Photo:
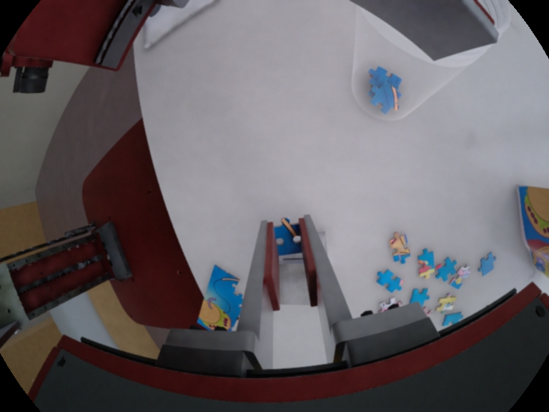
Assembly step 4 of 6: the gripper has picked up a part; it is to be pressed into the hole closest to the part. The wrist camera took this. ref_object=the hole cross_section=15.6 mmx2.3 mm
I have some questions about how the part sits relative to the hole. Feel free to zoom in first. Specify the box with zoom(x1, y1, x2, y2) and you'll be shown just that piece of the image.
zoom(240, 180, 340, 280)
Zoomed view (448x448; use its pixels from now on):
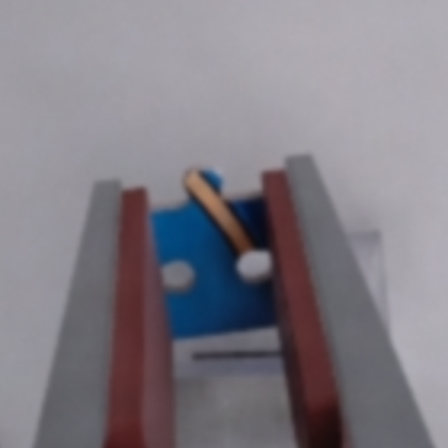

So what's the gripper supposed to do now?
Swing the part's back end 20° further from the camera, pivoting on its leading end. Roll it 15° clockwise, as seen from its back end. Shift the part 2.3 mm to the right. Then push it straight in.
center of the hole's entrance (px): (245, 354)
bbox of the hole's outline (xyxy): [186, 348, 305, 359]
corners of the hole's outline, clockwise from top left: (191, 353), (305, 348), (302, 355), (186, 359)
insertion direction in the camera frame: [0.15, 0.98, 0.14]
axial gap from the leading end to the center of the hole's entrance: 3.8 mm
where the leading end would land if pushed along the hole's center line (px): (228, 357)
